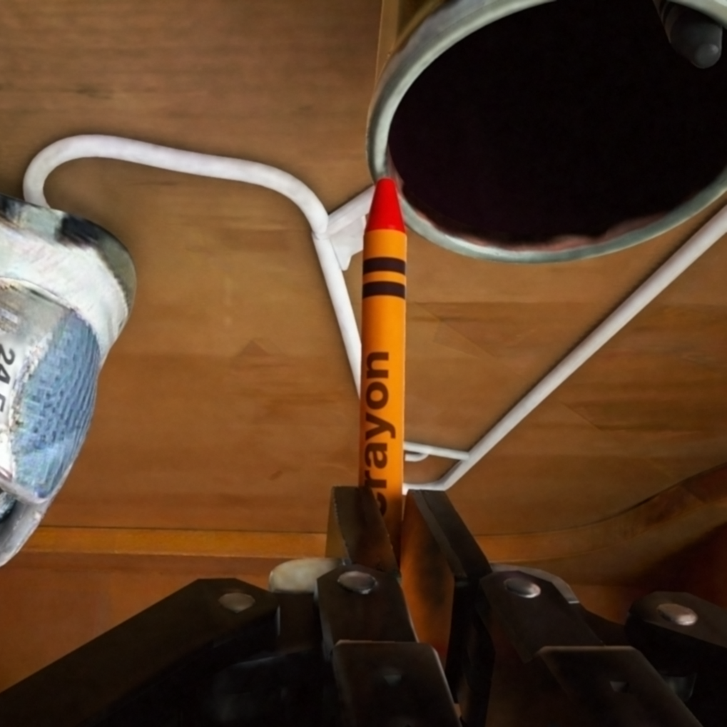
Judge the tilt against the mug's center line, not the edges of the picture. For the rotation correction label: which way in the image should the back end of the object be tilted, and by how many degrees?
Right, 3°
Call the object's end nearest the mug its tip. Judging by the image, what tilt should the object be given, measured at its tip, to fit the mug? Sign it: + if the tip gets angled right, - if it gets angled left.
-3°
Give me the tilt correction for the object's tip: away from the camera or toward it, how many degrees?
Away from the camera, 19°
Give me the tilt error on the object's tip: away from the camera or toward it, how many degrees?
Toward the camera, 19°
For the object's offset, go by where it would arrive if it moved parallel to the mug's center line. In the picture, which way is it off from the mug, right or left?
left
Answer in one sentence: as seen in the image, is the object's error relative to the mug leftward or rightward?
Its error is leftward.
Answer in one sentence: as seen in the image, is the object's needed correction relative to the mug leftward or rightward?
Its needed correction is rightward.
